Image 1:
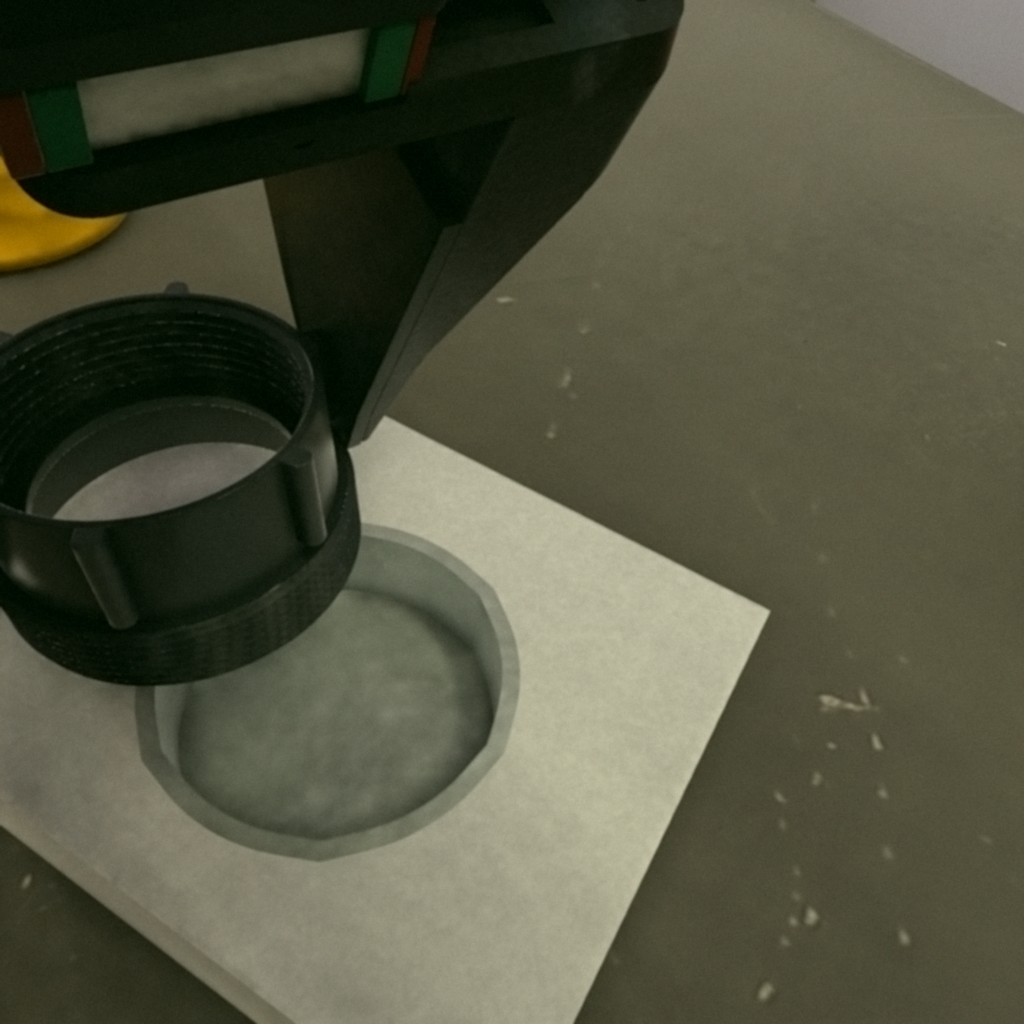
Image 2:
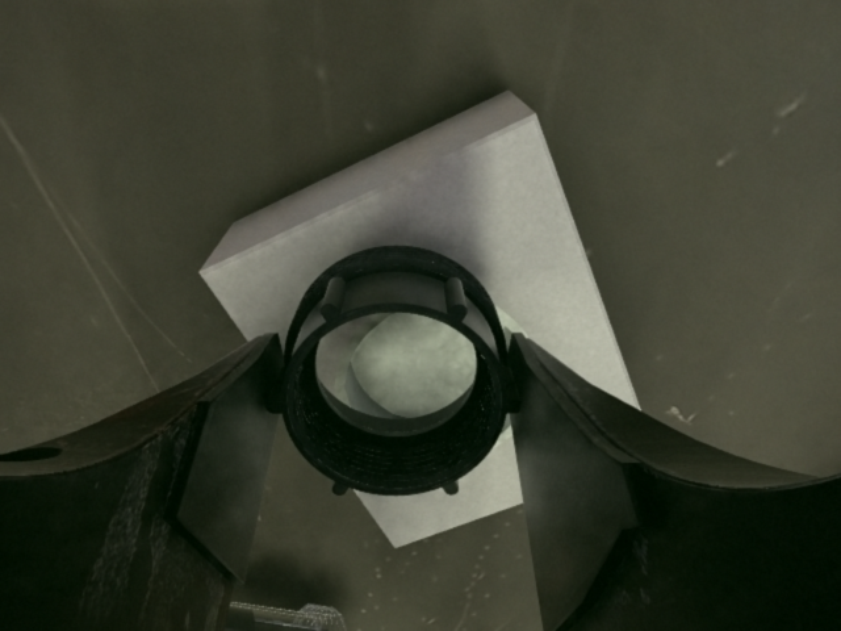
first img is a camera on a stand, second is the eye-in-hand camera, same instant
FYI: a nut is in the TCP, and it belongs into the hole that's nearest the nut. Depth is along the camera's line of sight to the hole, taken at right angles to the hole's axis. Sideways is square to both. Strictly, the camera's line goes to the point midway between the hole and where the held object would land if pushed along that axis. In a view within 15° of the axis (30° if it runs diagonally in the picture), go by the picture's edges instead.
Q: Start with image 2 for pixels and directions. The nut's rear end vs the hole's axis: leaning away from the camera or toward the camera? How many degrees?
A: Toward, 4°
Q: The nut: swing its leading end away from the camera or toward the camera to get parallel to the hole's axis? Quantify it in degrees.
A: Toward, 4°
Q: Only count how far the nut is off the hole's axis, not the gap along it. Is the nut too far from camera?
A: No
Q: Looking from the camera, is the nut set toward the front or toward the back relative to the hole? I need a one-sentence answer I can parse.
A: It is set toward the front.
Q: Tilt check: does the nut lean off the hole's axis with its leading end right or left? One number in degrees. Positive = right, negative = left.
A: 1
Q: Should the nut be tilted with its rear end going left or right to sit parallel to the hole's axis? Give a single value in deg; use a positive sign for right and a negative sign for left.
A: 1
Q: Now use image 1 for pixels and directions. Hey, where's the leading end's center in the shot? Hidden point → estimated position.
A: [193, 544]
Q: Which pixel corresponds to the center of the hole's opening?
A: [334, 666]
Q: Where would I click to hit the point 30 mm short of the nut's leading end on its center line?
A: [144, 405]
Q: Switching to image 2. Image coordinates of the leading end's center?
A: [398, 343]
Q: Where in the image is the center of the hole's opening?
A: [438, 386]
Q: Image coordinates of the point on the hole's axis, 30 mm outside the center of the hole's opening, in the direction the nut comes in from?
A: [445, 450]
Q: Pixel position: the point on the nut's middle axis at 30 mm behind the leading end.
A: [396, 403]
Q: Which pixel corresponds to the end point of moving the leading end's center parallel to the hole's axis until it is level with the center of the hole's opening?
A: [398, 317]
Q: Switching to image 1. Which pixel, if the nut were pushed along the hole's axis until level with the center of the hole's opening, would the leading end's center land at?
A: [208, 594]
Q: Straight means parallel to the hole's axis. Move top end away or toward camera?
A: toward
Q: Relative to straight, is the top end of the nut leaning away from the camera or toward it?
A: It leans 4 degrees away from the camera.
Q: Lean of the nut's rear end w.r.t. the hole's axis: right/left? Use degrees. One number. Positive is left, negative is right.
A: 2
